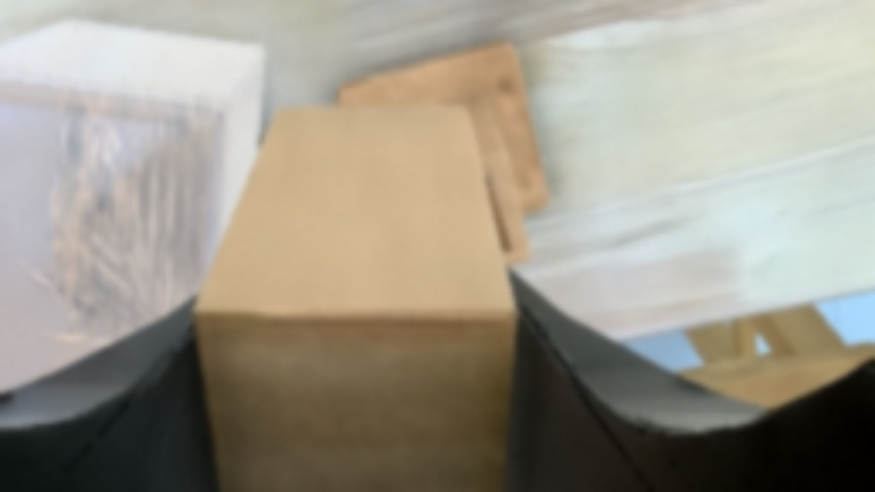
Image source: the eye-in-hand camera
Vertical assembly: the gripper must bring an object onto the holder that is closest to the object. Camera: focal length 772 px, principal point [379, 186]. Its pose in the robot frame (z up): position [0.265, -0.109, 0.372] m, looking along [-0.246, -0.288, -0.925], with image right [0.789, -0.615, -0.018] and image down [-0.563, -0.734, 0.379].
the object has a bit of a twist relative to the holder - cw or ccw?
cw
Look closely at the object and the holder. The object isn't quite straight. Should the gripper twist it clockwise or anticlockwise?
anticlockwise
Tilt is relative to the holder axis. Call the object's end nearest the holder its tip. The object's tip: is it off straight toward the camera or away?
Toward, by 3°.
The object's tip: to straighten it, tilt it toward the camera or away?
Away, by 3°.
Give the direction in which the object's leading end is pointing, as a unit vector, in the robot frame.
[0.03, 0.05, -1.00]
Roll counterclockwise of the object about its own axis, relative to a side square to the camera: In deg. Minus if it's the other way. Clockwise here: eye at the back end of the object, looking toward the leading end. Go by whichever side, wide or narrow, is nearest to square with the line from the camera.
+4
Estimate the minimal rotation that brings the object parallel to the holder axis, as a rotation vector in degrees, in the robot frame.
[-3, 2, 0]
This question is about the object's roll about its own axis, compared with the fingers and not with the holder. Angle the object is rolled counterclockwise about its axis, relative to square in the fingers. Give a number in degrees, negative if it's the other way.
+1
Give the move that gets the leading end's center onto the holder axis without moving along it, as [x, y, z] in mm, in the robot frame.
[9.1, -21.3, 0.0]
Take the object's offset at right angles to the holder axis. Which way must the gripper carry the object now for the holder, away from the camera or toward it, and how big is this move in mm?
Away from the camera, 12.7 mm.
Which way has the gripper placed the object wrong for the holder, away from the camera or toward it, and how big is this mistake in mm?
Toward the camera, 12.7 mm.
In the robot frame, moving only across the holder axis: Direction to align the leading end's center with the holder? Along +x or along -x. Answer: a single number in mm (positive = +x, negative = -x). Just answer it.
+9.1
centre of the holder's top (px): [457, 223]
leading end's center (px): [373, 192]
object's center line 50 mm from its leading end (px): [366, 319]
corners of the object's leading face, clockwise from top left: [275, 106], [468, 104], [462, 271], [288, 272]
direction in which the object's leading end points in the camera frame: [0.02, -0.43, 0.90]
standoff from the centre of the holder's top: 7.7 mm
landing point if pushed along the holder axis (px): [374, 180]
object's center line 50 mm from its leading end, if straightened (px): [366, 305]
